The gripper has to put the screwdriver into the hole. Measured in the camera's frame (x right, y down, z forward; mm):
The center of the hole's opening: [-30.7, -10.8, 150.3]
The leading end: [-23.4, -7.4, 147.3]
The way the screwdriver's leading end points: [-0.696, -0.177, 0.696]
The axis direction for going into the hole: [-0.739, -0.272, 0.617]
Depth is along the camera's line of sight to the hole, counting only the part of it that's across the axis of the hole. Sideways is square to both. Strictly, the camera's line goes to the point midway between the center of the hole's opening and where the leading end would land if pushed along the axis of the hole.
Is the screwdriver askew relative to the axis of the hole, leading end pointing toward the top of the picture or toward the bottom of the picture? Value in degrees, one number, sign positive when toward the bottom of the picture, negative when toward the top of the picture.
+4

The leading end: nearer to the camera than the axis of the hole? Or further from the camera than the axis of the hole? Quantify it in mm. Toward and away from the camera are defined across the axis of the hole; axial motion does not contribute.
2.6 mm further

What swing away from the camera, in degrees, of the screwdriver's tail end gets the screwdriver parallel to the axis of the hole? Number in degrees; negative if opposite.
+6

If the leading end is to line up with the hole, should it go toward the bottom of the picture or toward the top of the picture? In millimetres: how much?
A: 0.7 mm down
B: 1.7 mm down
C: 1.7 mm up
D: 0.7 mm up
D
